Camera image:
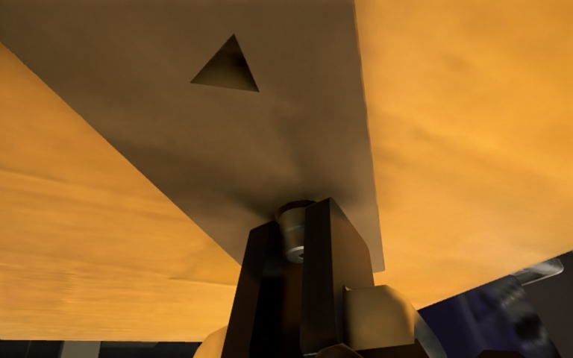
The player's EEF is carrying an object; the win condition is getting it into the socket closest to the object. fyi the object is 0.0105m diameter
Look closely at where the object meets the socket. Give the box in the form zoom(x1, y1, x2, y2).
zoom(240, 170, 350, 280)
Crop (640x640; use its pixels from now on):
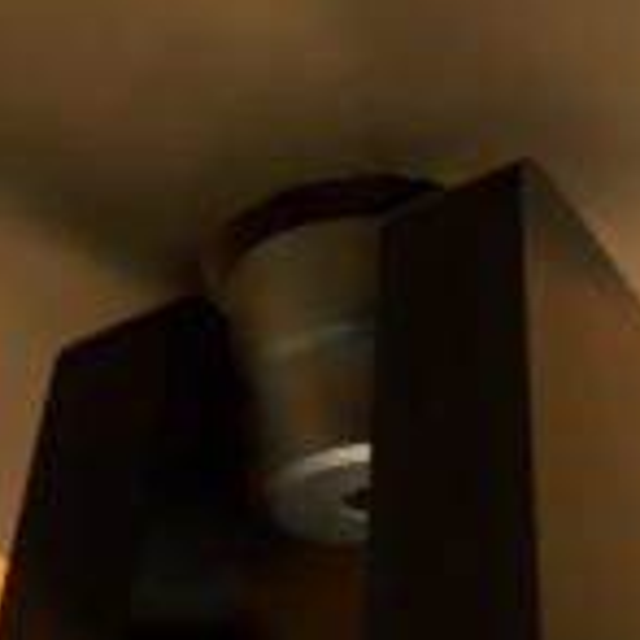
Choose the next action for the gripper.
Shift the object 5.0 mm away from the viewer. Then push it straight in.
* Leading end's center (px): (343, 275)
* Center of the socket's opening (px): (347, 253)
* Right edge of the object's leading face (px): (460, 259)
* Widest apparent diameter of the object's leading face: 234 px
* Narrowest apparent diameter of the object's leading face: 117 px
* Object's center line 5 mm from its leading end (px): (356, 374)
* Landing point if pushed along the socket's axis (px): (332, 200)
